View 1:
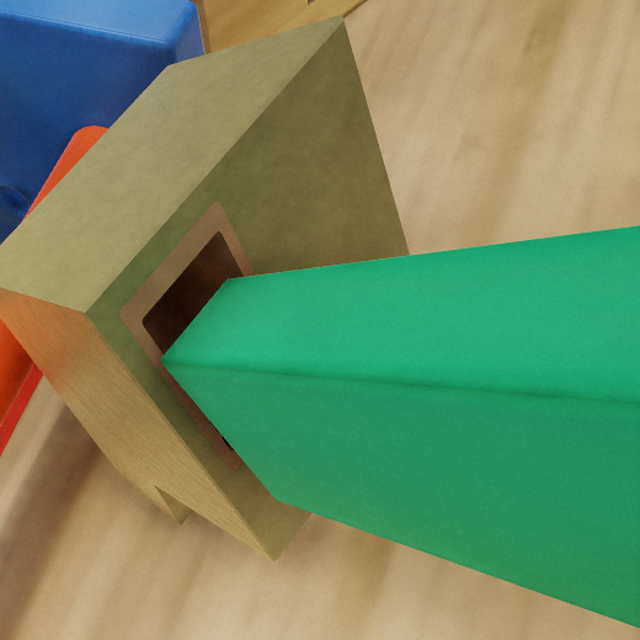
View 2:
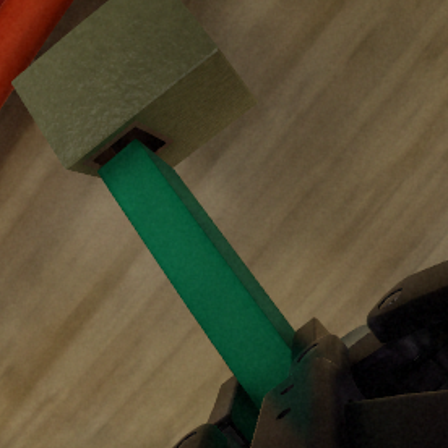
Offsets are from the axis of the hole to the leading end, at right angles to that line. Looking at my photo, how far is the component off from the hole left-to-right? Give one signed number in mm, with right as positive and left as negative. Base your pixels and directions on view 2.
-1.6 mm
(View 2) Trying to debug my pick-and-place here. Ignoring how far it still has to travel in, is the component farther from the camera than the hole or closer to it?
Farther
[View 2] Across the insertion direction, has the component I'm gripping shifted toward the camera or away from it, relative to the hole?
It has shifted away from the camera.
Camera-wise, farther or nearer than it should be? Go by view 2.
Farther
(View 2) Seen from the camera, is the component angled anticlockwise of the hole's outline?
No
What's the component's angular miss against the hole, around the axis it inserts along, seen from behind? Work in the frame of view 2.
2 degrees clockwise
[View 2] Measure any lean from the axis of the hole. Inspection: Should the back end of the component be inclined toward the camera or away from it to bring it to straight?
The back end should be inclined 14° away from the camera.
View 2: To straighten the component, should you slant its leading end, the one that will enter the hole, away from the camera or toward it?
toward
